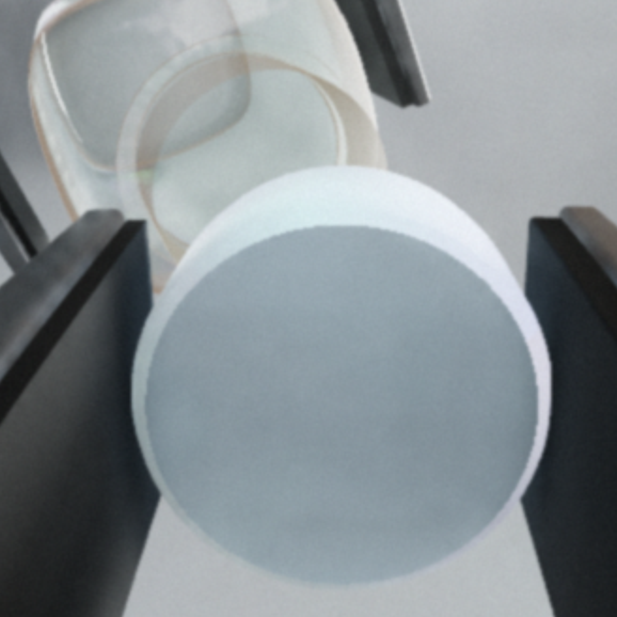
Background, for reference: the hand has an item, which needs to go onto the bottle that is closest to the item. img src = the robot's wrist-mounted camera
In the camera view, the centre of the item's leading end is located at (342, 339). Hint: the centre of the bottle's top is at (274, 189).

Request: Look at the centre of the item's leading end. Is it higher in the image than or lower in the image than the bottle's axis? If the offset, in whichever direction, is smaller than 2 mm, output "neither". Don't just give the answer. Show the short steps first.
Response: Leading end at (342, 339), bottle at (274, 189)
Gap along the axis ≈ 32.1 mm
Pushed straight on, it lands at (271, 250)
Its miss has a component of 60.5 px toward the bottom of the picture
Scale that way ≈ 7.05 px/mm
Offset = 60.5 / 7.05 = 8.6 mm
So: lower
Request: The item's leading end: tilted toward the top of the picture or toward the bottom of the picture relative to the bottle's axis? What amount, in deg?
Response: down, 4°
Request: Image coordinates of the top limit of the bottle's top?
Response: (273, 68)
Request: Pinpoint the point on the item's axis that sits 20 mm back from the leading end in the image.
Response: (341, 417)
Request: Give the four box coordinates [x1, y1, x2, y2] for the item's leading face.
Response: [169, 165, 517, 493]
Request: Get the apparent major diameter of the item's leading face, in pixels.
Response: 348 px
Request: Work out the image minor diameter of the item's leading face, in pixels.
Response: 327 px
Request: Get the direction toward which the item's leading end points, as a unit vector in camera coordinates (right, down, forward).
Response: [0.05, -0.35, 0.94]
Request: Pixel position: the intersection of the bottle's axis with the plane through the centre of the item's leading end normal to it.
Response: (348, 262)
